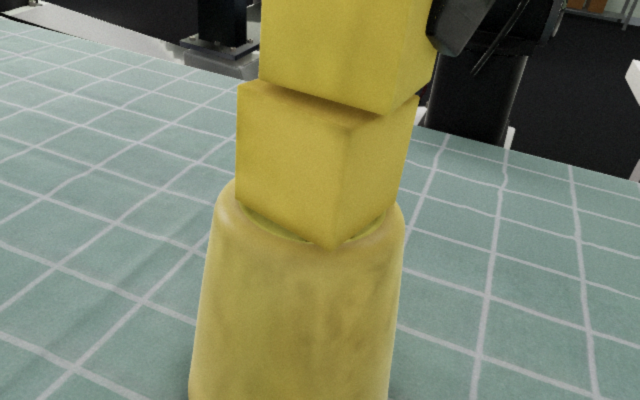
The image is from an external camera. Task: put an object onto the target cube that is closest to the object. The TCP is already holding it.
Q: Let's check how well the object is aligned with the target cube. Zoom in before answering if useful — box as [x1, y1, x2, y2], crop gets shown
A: [190, 0, 540, 350]
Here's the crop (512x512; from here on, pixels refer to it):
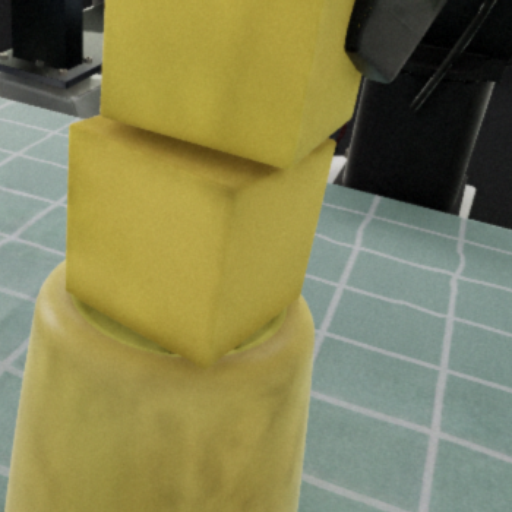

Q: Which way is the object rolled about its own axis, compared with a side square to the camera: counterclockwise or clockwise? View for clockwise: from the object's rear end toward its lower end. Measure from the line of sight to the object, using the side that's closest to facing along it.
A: clockwise

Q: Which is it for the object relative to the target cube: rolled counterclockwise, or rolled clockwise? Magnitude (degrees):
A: counterclockwise, 9°

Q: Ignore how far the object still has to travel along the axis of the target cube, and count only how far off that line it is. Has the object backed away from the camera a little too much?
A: Yes

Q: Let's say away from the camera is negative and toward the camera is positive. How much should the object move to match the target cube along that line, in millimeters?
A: +4 mm

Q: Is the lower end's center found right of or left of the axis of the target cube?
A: right

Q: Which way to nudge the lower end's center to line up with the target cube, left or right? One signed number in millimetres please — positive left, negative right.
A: 4

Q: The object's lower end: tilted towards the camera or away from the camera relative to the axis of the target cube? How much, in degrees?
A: towards, 2°

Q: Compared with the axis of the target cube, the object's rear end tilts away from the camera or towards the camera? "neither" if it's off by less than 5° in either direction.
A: neither
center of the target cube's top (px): (207, 131)
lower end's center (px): (232, 118)
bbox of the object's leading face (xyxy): [97, 79, 352, 172]
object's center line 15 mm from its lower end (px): (244, 32)
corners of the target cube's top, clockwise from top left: (65, 122), (187, 86), (339, 139), (234, 192)
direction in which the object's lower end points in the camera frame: [-0.11, 0.85, 0.52]
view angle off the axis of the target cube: 70°
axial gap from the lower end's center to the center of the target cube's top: 2 mm
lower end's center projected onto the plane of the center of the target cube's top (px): (231, 127)
